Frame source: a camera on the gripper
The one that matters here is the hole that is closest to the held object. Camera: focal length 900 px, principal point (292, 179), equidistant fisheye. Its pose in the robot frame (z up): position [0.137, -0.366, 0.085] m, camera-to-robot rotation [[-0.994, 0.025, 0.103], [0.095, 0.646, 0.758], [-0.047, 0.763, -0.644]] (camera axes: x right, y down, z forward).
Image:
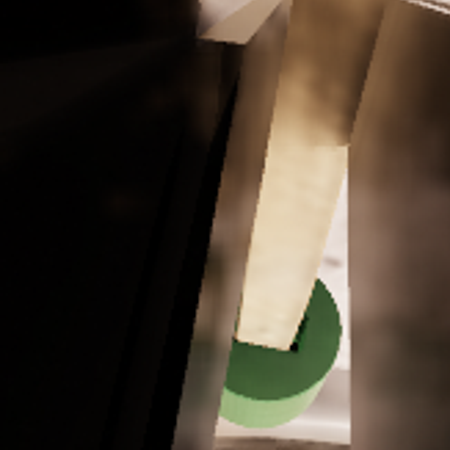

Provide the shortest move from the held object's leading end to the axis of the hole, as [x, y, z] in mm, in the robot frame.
[-0.6, -0.5, -2.4]

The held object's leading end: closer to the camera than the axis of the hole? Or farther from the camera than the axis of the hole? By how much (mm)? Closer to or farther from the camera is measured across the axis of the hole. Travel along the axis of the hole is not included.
Closer, 2.6 mm

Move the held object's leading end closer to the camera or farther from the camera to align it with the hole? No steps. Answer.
Farther

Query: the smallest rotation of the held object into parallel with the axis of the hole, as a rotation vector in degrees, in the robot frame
[-12, 3, 1]

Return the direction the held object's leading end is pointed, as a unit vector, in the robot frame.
[0.22, 0.98, -0.05]

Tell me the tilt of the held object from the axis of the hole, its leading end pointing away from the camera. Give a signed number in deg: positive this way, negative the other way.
-12

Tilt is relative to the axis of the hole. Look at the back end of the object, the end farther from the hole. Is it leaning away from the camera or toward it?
Away

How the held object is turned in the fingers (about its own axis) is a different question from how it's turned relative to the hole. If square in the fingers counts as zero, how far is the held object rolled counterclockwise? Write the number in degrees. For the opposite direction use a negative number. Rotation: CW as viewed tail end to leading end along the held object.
-6

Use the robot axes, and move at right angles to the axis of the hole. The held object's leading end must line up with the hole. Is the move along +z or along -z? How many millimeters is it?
-z, 2.4 mm
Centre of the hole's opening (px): (267, 327)
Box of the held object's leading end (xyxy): [234, 322, 292, 351]
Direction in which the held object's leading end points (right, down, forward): [-0.12, 0.60, 0.79]
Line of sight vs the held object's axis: 27 deg
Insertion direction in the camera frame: [-0.08, 0.42, 0.90]
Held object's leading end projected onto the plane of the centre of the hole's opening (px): (262, 344)
